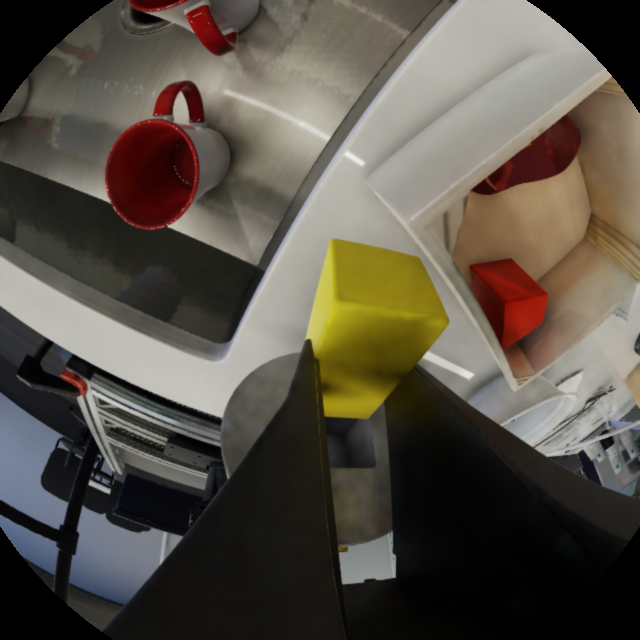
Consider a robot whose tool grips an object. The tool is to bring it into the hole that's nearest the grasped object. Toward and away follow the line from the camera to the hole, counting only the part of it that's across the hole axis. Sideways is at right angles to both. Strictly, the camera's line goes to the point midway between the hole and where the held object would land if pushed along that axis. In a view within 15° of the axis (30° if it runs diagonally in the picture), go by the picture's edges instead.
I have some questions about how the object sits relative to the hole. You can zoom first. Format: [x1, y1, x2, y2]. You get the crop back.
[160, 160, 520, 520]
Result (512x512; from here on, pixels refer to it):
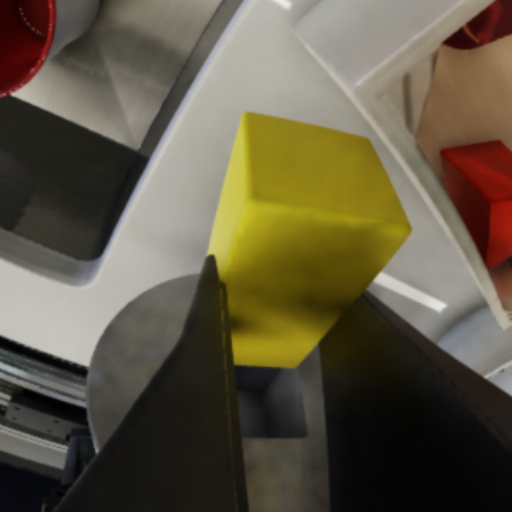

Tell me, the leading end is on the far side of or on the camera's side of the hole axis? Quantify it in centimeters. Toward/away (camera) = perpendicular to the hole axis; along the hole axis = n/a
far side, 1.10 cm

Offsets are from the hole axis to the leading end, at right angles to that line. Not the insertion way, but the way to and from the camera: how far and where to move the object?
11.0 mm closer to the camera

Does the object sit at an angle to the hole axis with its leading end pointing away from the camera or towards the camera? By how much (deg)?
away, 8°

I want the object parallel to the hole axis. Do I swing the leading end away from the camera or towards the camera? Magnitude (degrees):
towards, 8°

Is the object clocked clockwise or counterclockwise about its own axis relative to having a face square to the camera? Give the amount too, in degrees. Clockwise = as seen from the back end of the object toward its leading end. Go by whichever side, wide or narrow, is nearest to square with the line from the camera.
counterclockwise, 24°
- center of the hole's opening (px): [251, 388]
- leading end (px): [247, 321]
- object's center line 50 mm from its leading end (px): [304, 201]
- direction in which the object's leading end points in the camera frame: [-0.19, 0.66, 0.72]
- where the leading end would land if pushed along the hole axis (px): [235, 346]
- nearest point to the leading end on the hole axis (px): [266, 366]
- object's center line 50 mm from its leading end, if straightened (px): [309, 182]
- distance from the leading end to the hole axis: 1.57 cm
